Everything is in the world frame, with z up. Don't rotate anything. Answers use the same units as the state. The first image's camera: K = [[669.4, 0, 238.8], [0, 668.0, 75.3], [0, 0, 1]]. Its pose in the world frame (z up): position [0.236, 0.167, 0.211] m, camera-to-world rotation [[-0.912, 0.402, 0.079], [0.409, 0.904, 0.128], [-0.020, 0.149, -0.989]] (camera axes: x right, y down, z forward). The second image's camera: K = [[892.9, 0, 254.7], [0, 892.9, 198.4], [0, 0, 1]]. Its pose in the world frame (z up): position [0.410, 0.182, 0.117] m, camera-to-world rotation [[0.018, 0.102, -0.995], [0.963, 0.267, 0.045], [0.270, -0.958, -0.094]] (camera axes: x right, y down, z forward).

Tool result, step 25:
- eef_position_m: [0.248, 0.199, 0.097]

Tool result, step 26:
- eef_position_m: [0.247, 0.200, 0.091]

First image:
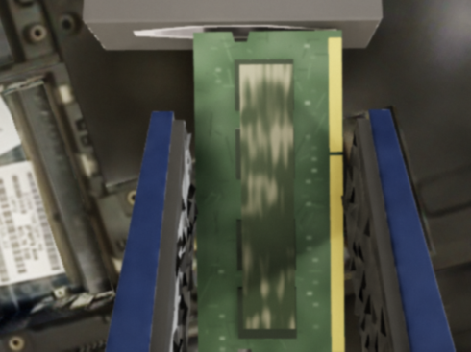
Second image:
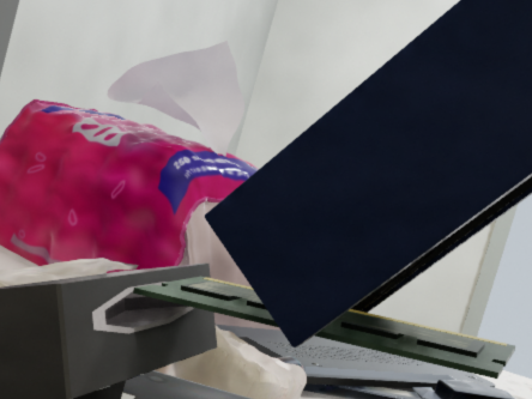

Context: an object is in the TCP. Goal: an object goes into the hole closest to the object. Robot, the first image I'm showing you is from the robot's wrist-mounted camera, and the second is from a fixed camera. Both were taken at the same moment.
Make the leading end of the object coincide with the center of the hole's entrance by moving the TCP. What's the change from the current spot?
[0.006, -0.002, -0.004]
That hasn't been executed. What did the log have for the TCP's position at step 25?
[0.248, 0.199, 0.097]
